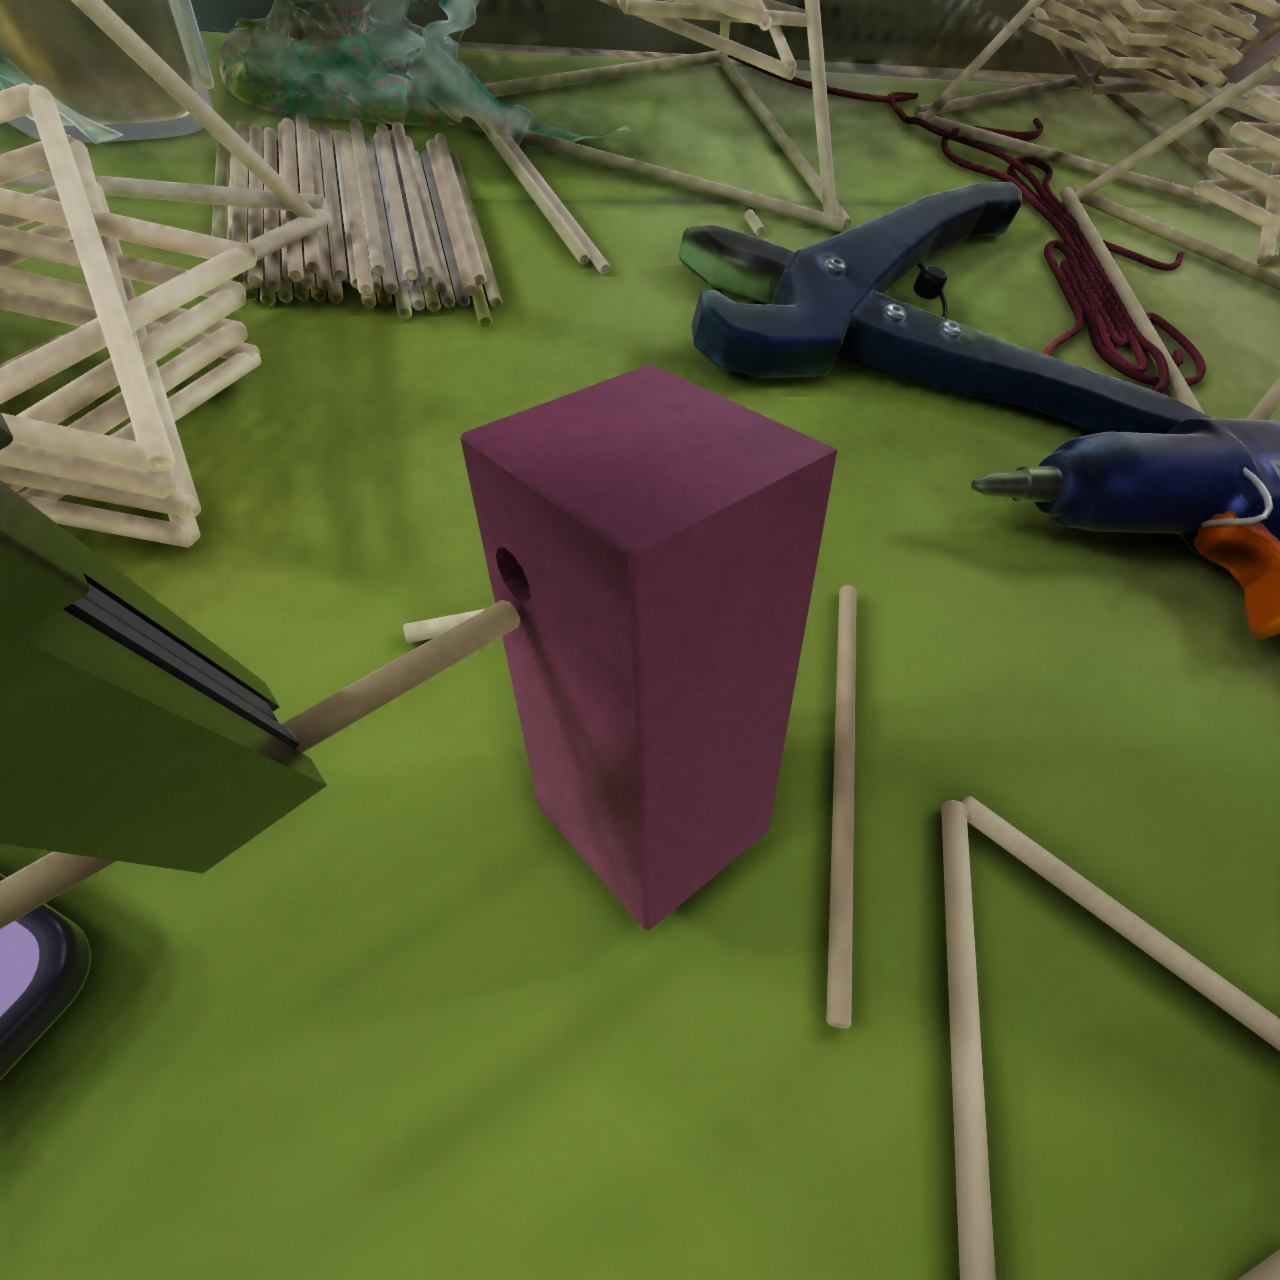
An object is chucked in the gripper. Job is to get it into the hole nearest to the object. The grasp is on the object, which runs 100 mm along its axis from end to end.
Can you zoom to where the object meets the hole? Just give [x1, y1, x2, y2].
[300, 420, 610, 730]
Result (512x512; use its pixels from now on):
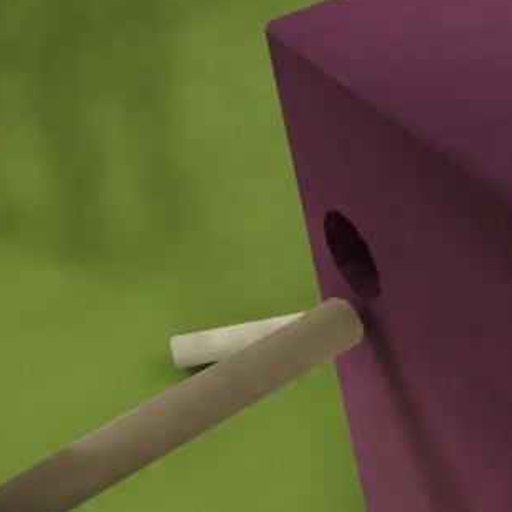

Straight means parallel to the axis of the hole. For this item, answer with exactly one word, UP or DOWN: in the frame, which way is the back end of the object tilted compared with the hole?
DOWN

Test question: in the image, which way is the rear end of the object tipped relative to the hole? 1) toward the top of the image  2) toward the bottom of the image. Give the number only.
2

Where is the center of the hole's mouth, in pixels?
x=351, y=257

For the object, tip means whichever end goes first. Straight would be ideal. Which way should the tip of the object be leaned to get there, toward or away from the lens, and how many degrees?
Away from the lens, 4.5°

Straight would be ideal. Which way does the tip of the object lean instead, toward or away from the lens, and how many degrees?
Toward the lens, 4.5°

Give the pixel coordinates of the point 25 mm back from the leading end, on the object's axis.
x=62, y=482

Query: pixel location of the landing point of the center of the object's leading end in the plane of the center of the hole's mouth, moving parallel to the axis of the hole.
x=365, y=309

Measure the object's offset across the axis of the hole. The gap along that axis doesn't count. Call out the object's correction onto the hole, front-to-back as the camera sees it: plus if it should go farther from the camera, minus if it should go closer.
-2.9 mm

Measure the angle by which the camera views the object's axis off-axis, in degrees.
75.2°

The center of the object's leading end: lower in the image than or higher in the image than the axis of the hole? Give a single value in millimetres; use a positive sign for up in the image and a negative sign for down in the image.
-4.2

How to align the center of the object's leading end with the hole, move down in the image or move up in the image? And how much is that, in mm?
up, 4.2 mm

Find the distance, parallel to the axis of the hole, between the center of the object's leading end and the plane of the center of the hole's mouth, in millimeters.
1.2 mm

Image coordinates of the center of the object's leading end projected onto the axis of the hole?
x=338, y=263
